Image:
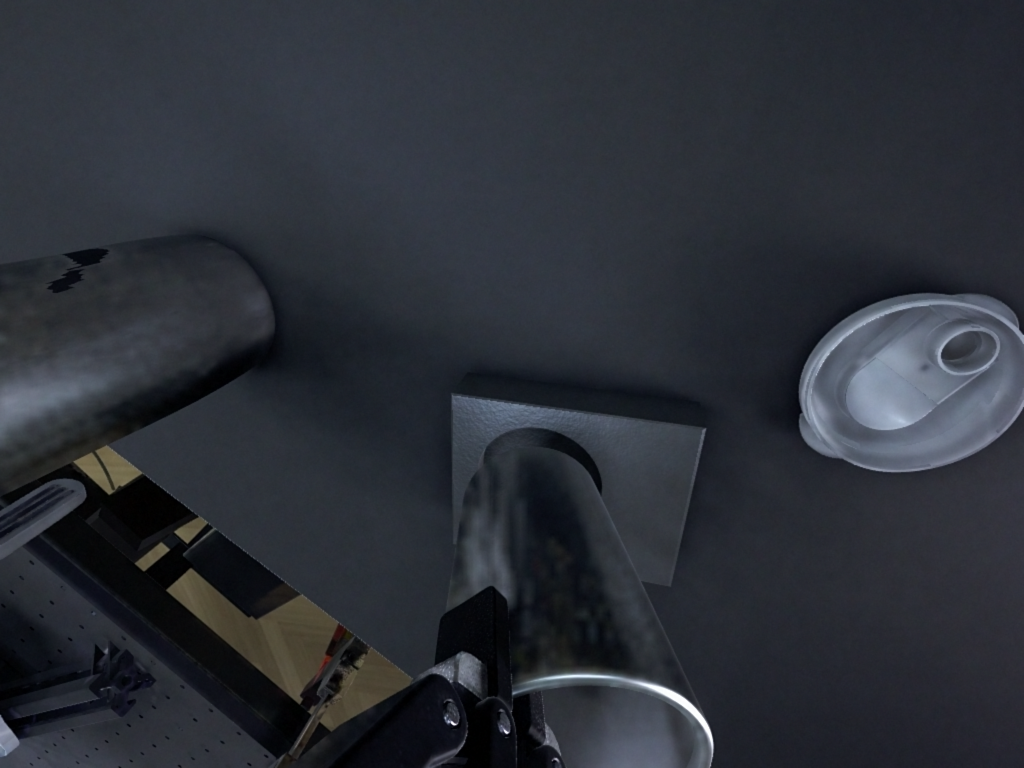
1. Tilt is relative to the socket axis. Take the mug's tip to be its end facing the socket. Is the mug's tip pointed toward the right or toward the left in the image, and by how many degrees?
Toward the left, 16°

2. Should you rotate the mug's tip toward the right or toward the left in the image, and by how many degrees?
Toward the right, 16°

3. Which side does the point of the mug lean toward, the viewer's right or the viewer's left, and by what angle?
The viewer's left, 16°

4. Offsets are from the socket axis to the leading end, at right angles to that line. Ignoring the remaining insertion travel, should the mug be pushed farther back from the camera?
Yes.

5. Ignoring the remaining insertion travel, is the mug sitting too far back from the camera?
No.

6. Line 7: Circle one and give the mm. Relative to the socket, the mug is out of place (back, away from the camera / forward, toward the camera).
Forward, toward the camera, 4.8 mm
